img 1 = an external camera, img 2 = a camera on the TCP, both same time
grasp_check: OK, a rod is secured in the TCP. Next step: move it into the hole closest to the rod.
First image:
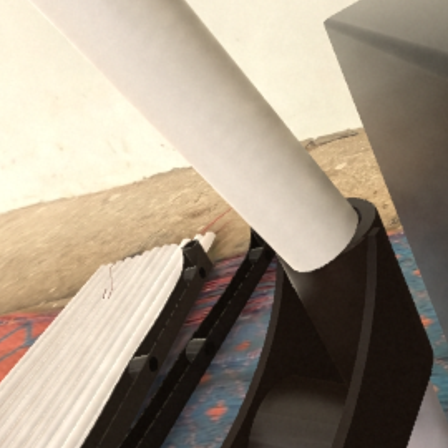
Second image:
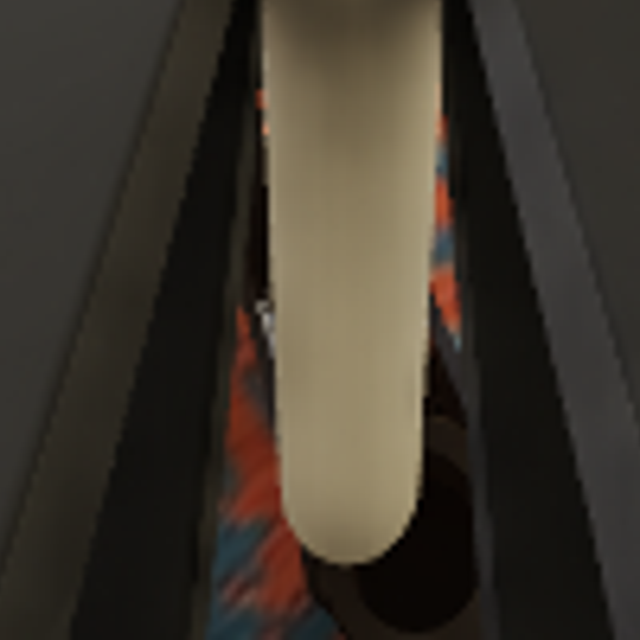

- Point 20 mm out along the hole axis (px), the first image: (279, 129)
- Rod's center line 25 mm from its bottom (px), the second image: (350, 345)
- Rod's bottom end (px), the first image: (322, 237)
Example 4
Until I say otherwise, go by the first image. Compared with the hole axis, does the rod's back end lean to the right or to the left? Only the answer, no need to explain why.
Left
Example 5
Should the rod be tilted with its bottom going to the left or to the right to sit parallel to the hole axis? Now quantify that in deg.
13 degrees left
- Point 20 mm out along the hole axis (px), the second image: (406, 500)
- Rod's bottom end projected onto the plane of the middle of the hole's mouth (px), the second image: (351, 484)
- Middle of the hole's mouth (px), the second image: (416, 538)
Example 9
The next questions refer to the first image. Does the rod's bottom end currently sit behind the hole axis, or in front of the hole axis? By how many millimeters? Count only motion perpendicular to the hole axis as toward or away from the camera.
7.4 mm in front
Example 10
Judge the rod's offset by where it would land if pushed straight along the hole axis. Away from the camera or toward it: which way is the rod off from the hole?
toward
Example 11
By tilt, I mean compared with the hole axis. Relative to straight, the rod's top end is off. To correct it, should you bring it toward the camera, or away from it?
away
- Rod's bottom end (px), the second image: (349, 478)
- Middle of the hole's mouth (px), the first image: (326, 227)
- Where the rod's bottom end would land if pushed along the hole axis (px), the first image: (329, 251)
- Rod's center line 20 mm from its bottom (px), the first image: (241, 145)
